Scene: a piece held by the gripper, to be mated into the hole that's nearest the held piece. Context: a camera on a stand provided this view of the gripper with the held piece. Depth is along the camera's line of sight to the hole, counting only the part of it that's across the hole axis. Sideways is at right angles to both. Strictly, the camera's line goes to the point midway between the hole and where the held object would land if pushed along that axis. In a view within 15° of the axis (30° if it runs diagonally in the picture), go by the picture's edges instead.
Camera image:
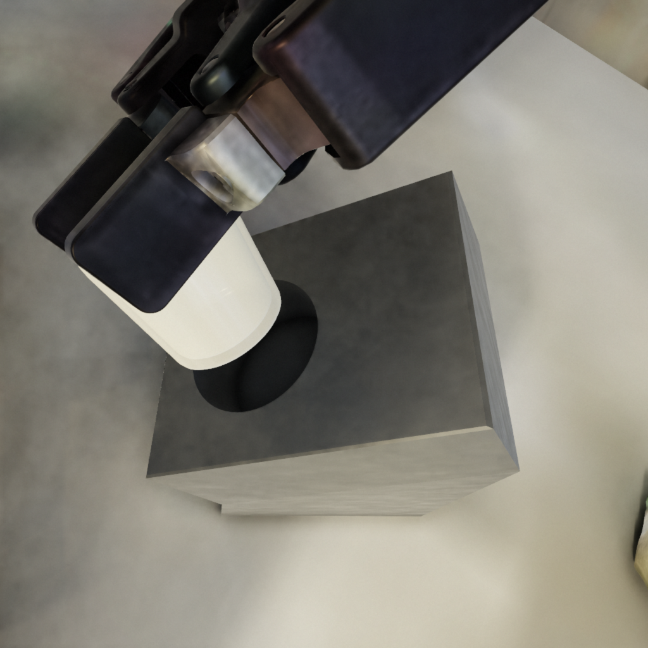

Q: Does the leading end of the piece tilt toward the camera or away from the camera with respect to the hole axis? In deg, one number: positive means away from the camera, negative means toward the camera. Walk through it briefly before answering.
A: Leading end at [231, 328]
10 mm back along its center line: [211, 302]
If it were straight, that would be at [210, 311]
The difference has a component of 6.3 px away from the camera
At about 2.52 px/mm, that's 6.3 / 2.52 = 2.5 mm
Its tail end leans asin(2.5 / 10) = 14° that way, so its leading end points toward the camera
=> -14
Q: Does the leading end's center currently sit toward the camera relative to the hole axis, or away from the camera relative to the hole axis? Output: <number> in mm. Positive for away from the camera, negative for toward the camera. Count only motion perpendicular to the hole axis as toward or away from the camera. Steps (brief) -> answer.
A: Leading end at [231, 328], hole at [252, 342]
Gap along the axis ≈ 5.8 mm
Pushed straight in, it lands at [242, 337]
Its miss has a component of 10.3 px away from the camera
Scale that way ≈ 2.55 px/mm
Offset = 10.3 / 2.55 = 4.0 mm
=> 4.0
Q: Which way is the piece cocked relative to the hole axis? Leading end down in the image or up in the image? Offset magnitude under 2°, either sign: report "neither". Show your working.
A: Leading end at [231, 328]
10 mm back along its center line: [211, 302]
If it were straight, that would be at [210, 311]
The difference has a component of 8.3 px up in the image
At about 3.78 px/mm, that's 8.3 / 3.78 = 2.2 mm
Its tail end leans asin(2.2 / 10) = 13° that way, so its leading end points down in the image
=> Down
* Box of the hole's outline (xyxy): [193, 279, 317, 412]
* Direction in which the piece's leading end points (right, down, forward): [0.44, 0.71, 0.55]
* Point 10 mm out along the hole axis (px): [232, 326]
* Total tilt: 19°
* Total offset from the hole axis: 4.1 mm
